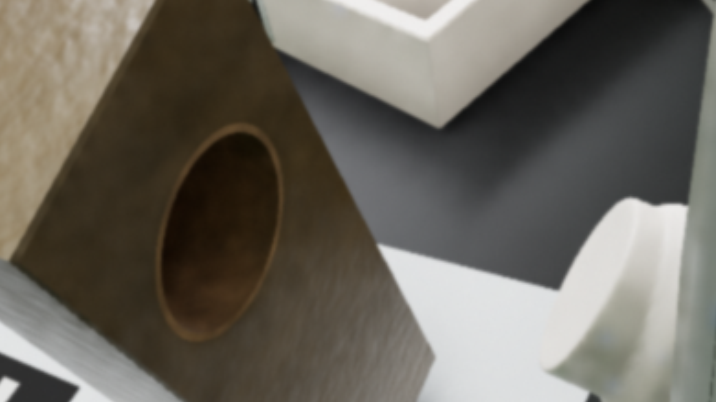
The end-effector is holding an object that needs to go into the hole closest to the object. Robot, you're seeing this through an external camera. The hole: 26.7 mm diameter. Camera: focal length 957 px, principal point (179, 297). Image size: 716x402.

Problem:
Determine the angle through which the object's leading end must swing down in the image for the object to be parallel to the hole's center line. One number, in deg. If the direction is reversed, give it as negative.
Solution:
8.7

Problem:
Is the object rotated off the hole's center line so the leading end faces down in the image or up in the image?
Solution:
Up

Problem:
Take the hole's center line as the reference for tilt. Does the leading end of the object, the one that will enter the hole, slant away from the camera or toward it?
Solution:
toward

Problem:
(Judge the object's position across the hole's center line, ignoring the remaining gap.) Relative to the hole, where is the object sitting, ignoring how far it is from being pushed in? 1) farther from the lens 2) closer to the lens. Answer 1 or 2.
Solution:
2

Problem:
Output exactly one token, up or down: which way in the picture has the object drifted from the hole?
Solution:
up

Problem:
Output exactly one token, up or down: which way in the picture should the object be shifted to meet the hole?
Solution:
down

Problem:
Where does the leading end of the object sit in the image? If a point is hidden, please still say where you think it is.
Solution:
(584, 284)

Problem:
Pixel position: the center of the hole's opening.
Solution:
(224, 234)

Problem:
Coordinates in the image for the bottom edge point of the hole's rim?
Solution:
(198, 333)

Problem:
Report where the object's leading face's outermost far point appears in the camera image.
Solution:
(565, 276)

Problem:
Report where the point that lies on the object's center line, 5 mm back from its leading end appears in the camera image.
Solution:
(631, 304)

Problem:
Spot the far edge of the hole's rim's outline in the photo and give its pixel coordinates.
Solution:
(272, 245)

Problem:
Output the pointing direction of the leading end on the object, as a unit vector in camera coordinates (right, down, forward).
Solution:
[-0.90, -0.41, 0.14]

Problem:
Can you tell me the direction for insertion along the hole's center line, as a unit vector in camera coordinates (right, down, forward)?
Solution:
[-0.80, -0.27, 0.54]

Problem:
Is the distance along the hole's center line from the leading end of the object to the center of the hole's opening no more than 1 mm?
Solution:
No

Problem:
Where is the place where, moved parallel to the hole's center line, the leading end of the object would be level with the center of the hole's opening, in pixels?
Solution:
(227, 195)

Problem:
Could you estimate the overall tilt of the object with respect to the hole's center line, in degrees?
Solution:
25.5
